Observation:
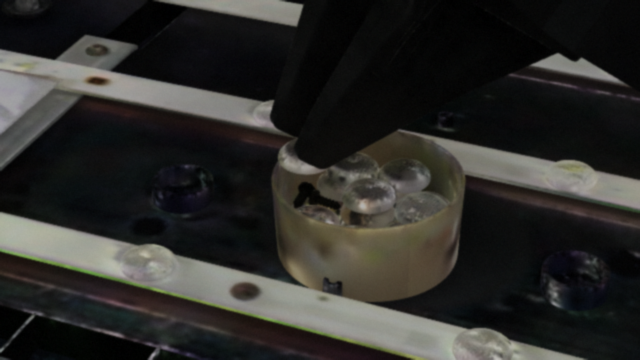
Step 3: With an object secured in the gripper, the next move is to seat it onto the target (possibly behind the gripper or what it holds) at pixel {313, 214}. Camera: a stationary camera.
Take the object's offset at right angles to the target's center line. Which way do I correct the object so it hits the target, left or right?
right
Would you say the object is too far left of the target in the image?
Yes
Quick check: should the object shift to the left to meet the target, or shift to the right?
It should shift to the right.
